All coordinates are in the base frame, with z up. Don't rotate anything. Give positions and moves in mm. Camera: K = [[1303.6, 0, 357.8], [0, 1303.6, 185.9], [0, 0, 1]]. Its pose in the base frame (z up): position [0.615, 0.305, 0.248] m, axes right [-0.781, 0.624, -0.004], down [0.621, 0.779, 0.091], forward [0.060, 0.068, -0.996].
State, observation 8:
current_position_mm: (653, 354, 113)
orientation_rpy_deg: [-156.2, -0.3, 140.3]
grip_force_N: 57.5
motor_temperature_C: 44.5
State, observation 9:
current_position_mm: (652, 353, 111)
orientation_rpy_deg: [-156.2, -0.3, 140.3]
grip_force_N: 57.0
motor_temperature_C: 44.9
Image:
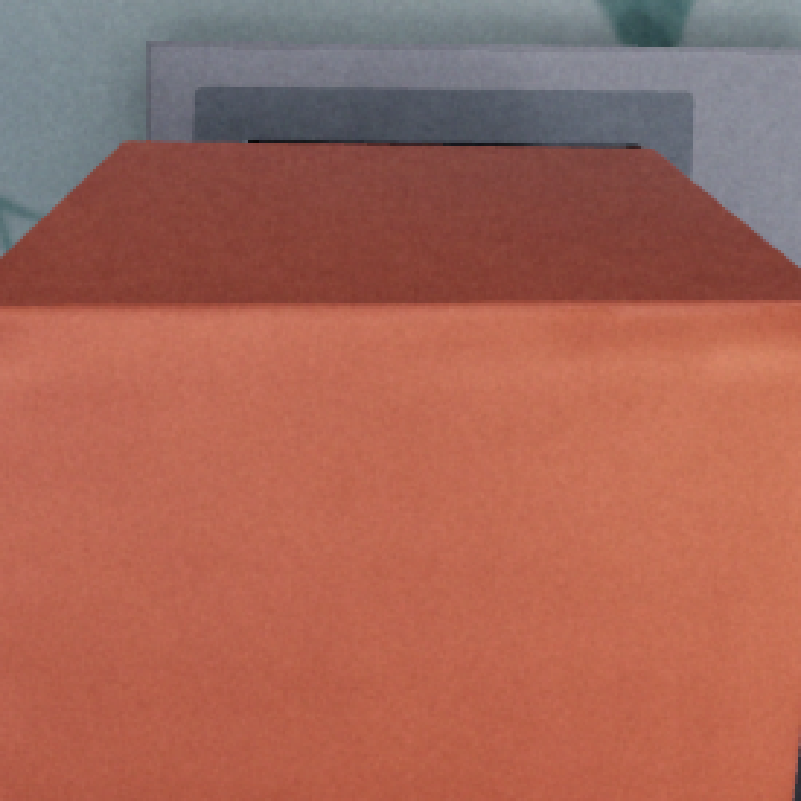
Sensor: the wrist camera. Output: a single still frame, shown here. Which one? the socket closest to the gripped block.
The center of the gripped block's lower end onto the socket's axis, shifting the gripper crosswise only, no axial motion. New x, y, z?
(647, 363, 111)
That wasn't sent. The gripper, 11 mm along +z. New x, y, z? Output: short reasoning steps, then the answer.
Now at (652, 353, 111)
Move by (0, 0, 11)
x: 652 + 0 = 652
y: 353 + 0 = 353
z: 111 + 11 = 122
Final answer: (652, 353, 122)
